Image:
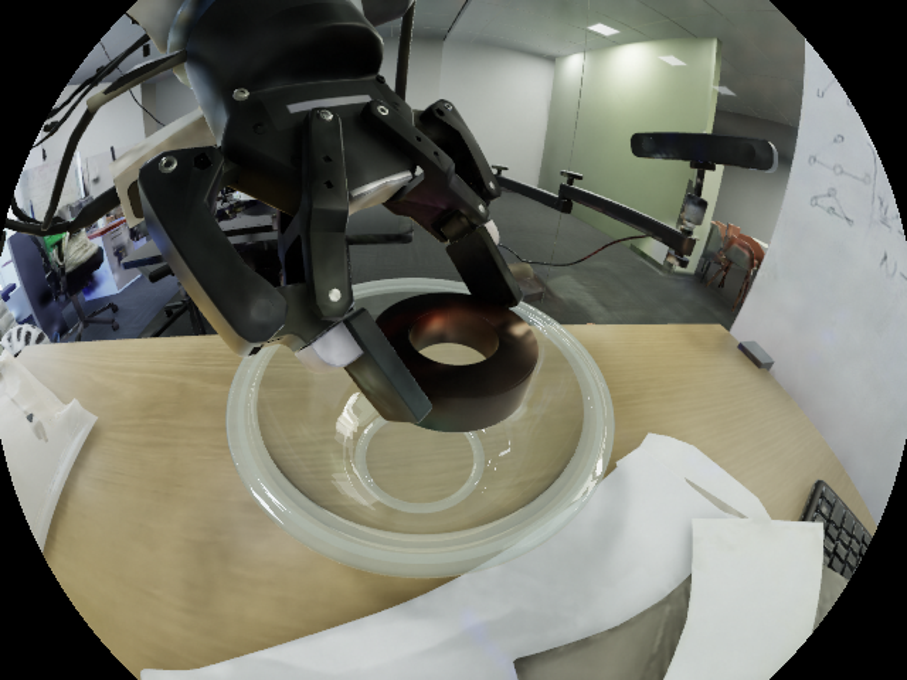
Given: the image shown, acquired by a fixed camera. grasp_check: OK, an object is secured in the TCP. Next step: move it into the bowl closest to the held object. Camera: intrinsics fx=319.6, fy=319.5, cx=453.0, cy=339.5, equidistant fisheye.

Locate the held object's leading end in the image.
(451, 369)
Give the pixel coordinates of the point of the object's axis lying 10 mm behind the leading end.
(452, 351)
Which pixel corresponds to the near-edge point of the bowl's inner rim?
(402, 543)
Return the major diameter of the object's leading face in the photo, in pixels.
157
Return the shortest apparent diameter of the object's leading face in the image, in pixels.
109
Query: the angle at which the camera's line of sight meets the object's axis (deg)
47.0
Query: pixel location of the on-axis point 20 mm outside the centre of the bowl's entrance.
(422, 325)
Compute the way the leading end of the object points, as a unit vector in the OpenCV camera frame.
[-0.08, 0.79, 0.61]
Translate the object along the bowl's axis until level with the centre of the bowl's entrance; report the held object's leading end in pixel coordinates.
(450, 376)
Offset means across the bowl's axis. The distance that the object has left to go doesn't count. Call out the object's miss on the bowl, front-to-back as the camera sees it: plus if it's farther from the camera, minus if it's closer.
-8 mm
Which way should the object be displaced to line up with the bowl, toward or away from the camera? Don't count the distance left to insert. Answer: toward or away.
away
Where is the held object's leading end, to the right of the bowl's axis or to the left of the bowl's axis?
Right
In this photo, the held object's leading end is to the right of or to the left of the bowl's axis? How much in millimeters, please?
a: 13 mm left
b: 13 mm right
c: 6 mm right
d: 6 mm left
b
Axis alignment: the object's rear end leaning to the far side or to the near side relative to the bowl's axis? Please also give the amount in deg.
1.4 degrees to the near side
